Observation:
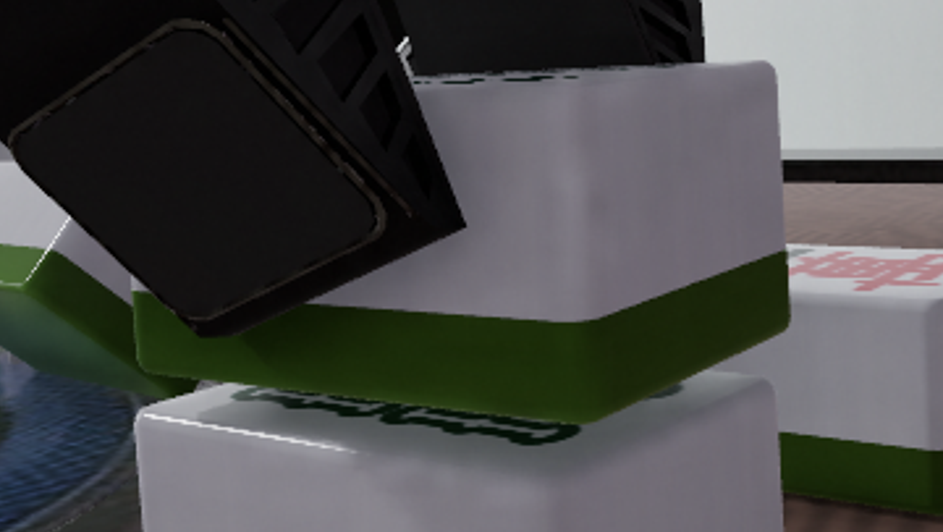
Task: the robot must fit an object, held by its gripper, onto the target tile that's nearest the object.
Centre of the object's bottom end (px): [464, 353]
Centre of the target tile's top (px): [449, 390]
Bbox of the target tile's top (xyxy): [121, 332, 786, 482]
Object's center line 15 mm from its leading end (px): [453, 190]
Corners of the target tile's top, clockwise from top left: [121, 407], [390, 332], [786, 373], [542, 482]
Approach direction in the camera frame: [0.06, 1.00, 0.07]
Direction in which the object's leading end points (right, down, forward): [0.06, 1.00, 0.07]
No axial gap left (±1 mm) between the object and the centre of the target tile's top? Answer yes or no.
No
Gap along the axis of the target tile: 0.35 cm
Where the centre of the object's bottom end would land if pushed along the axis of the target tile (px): [467, 391]
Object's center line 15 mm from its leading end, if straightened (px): [453, 190]
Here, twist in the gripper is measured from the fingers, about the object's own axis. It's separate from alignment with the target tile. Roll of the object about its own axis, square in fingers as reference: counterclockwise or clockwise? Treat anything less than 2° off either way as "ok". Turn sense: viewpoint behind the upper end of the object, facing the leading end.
ok
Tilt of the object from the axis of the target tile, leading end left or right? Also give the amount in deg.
0°
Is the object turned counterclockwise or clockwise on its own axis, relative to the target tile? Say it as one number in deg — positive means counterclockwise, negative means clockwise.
4
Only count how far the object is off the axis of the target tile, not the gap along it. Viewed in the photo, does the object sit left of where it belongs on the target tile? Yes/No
No
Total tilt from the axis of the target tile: 0°
